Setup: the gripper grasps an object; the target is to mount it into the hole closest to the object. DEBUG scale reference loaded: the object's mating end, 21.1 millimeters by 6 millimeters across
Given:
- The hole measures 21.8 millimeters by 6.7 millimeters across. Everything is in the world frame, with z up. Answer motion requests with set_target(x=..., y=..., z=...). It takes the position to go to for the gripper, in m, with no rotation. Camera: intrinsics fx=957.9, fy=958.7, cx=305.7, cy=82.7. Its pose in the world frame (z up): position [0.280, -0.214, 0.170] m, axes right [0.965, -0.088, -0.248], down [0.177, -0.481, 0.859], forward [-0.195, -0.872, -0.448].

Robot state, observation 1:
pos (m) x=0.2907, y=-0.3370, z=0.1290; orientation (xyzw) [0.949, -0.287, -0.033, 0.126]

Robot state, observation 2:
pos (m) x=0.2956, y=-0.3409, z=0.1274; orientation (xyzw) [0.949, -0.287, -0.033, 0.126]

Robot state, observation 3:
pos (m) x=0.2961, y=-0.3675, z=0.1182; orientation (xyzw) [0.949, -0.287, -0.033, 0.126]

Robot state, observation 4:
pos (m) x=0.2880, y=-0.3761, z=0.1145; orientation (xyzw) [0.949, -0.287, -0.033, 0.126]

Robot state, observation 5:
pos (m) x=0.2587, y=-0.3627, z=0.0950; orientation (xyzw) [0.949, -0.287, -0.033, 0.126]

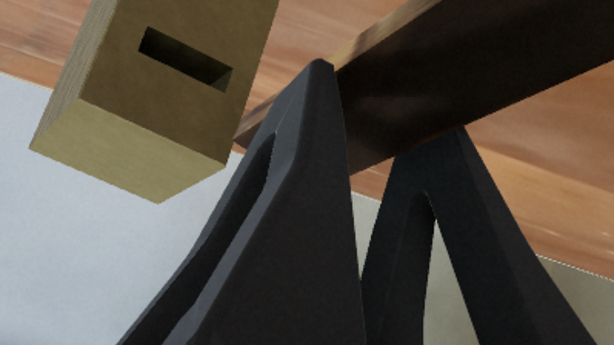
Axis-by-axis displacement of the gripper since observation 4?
x=-0.0293, y=0.0134, z=-0.0195
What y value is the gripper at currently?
-0.3627 m
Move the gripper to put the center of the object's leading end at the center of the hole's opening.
set_target(x=0.2319, y=-0.3657, z=0.0757)
